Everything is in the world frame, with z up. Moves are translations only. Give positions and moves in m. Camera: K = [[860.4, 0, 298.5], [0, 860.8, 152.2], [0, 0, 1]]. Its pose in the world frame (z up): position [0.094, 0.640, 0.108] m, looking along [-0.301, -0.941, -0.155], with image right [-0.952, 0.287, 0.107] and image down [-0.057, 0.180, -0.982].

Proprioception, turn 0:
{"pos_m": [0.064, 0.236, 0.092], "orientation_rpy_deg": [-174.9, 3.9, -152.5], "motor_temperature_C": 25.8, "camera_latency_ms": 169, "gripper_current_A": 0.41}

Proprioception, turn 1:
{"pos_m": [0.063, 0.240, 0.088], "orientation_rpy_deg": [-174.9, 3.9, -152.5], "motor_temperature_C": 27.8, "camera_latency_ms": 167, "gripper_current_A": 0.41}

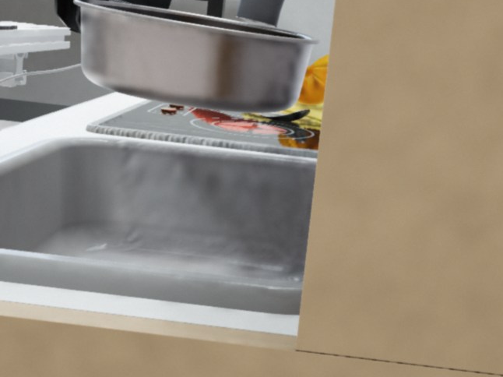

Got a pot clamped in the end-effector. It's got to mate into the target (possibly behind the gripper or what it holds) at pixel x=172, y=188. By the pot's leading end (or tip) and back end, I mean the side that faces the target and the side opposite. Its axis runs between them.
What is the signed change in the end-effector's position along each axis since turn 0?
[-0.001, 0.004, -0.004]
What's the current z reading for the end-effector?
0.088
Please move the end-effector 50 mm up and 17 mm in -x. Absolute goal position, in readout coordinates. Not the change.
[0.046, 0.240, 0.138]
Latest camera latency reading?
167 ms
